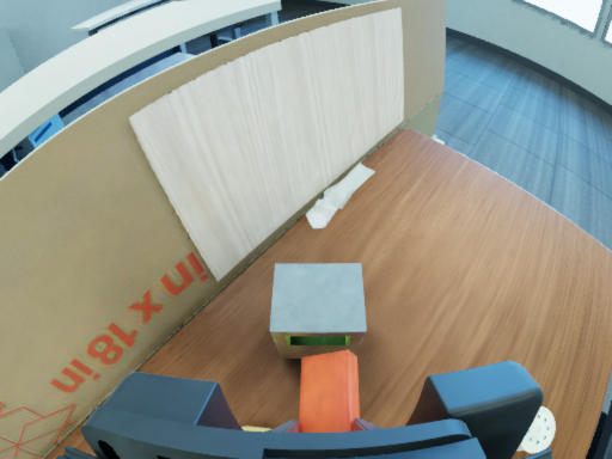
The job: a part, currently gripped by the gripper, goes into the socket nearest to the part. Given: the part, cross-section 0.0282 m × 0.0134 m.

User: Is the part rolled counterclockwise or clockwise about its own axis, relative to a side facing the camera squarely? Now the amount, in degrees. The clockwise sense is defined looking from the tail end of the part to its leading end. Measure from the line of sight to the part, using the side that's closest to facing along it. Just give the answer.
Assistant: counterclockwise, 26°

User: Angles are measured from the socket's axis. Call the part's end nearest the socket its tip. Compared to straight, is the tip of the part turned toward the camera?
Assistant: No

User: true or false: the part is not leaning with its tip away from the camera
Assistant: false

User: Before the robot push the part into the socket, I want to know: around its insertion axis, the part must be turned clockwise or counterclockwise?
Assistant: Clockwise

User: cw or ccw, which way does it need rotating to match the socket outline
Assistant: cw

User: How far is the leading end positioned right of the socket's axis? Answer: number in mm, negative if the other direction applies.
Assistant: 6.4

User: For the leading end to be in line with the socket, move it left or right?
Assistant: left

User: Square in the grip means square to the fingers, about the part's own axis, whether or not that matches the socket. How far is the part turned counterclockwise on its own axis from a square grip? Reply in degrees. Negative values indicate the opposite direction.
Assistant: 26

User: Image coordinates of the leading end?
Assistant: (329, 357)

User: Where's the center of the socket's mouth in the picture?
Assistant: (317, 341)

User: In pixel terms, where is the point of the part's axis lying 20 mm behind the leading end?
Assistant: (329, 391)

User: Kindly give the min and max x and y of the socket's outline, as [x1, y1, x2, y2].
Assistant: [287, 335, 348, 345]

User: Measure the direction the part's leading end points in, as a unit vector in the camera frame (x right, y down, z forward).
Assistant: [0.03, -0.73, 0.68]

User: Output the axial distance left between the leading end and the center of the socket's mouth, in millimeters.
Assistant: 9.5 mm

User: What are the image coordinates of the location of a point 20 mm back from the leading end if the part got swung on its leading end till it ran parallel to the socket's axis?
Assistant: (329, 391)

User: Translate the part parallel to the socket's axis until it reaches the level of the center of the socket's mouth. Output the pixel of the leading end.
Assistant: (329, 341)
